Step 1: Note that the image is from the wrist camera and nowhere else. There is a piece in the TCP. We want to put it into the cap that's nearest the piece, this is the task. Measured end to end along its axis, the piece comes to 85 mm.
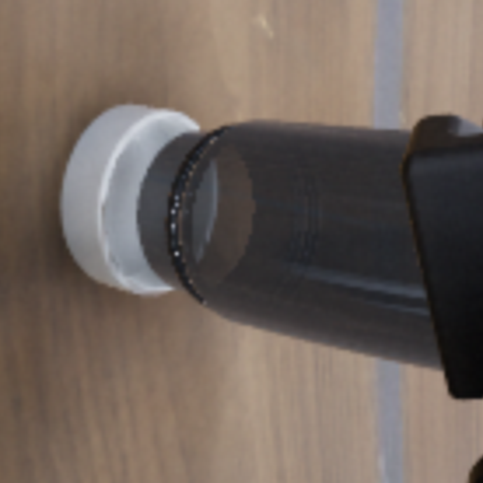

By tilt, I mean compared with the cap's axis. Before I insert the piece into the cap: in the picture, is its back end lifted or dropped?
Lifted
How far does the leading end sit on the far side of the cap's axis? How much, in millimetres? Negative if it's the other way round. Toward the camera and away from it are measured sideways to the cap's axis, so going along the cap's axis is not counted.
0.1
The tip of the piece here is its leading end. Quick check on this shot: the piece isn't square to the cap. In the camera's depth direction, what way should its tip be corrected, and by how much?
Toward the camera, 9.5°
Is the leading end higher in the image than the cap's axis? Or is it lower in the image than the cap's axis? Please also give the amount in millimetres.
Higher, 0.2 mm
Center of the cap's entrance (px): [163, 204]
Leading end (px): [198, 211]
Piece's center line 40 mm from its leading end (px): [368, 240]
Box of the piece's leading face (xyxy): [136, 130, 254, 292]
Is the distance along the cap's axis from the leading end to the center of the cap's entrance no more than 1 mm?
No
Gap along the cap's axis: 8.5 mm
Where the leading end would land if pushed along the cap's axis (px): [164, 203]
